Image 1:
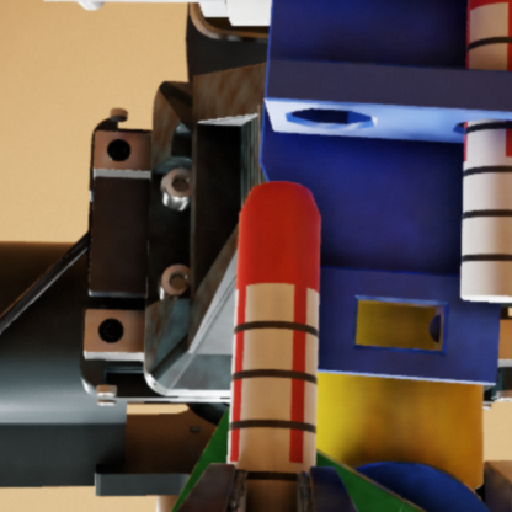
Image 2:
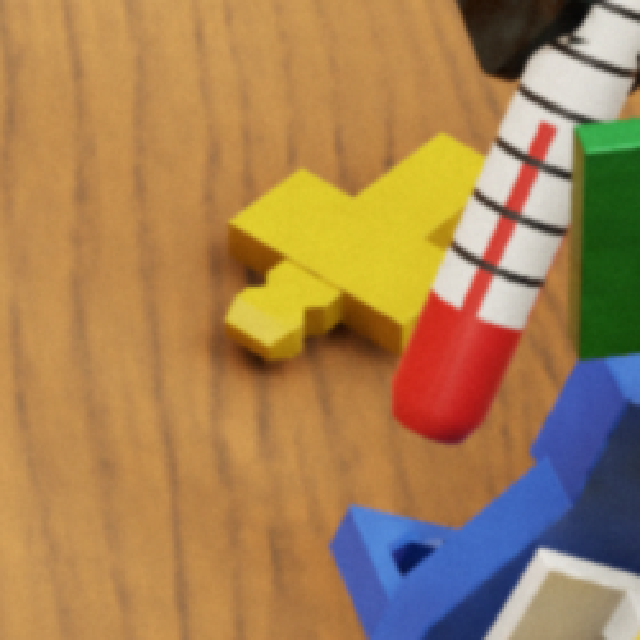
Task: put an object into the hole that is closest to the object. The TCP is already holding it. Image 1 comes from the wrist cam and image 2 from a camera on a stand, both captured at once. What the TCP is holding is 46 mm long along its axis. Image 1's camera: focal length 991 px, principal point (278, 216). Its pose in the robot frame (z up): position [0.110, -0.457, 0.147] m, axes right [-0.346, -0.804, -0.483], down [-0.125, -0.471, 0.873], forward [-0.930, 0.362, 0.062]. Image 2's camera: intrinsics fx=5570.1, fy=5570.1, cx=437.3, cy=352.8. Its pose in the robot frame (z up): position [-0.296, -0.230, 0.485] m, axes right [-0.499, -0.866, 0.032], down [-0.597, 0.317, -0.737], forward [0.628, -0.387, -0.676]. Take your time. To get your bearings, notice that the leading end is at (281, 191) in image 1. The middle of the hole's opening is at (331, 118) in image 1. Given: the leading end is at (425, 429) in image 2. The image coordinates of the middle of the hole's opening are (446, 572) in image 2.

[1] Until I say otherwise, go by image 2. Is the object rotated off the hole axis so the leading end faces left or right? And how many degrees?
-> right, 5°
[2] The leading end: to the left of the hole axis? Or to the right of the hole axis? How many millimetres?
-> left, 7.6 mm
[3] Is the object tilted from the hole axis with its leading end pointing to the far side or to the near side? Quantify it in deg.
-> near side, 13°
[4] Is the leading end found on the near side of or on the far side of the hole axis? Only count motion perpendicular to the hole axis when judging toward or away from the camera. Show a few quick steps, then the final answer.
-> Image 2: leading end at (425, 429), hole at (446, 572)
Image 1: leading end at (281, 191), hole at (331, 118)
Let g be the gap along the axis, d the offset away from image 2's camera, and s the offset to the right in image 2
s ≈ -7.6 mm
In image 2 it looks 10.1 mm out along the axis: 0.89 g + 0.45 d = 10.1
In image 1 it looks 8.3 mm out along the axis: 0.98 g - 0.19 d + 0.1 s = 8.3
Solving: g = 9.8 mm, d = 3.0 mm
Final answer: far side
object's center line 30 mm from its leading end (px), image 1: (271, 465)
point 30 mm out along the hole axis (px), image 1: (317, 373)
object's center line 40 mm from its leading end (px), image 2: (605, 14)
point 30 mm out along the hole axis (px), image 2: (597, 298)
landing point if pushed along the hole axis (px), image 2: (378, 518)
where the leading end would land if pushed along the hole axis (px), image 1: (285, 104)
